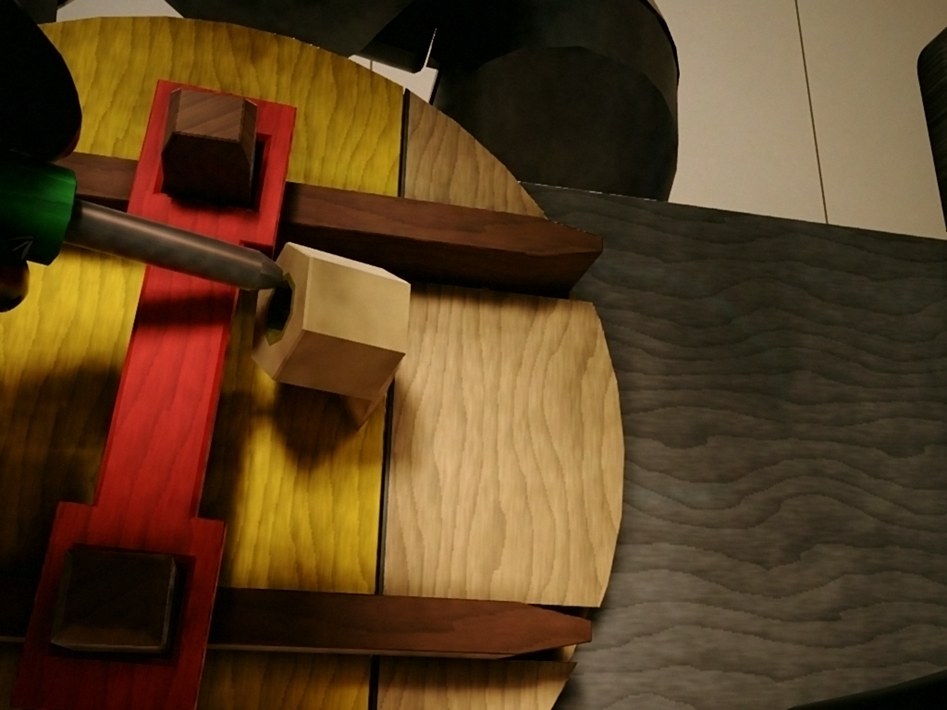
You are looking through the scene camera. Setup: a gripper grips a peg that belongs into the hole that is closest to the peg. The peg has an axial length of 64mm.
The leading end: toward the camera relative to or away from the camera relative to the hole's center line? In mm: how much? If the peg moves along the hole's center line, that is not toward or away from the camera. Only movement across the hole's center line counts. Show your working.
Leading end at [279, 277], hole at [279, 309]
Gap along the axis ≈ 1.7 mm
Pushed straight in, it lands at [287, 279]
Its miss has a component of 1.1 px toward the camera
Scale that way ≈ 1.93 px/mm
Offset = 1.1 / 1.93 = 0.6 mm
=> 0.6 mm toward
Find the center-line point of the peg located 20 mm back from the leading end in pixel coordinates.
[173, 248]
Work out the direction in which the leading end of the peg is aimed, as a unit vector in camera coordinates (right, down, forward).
[0.81, 0.21, 0.55]
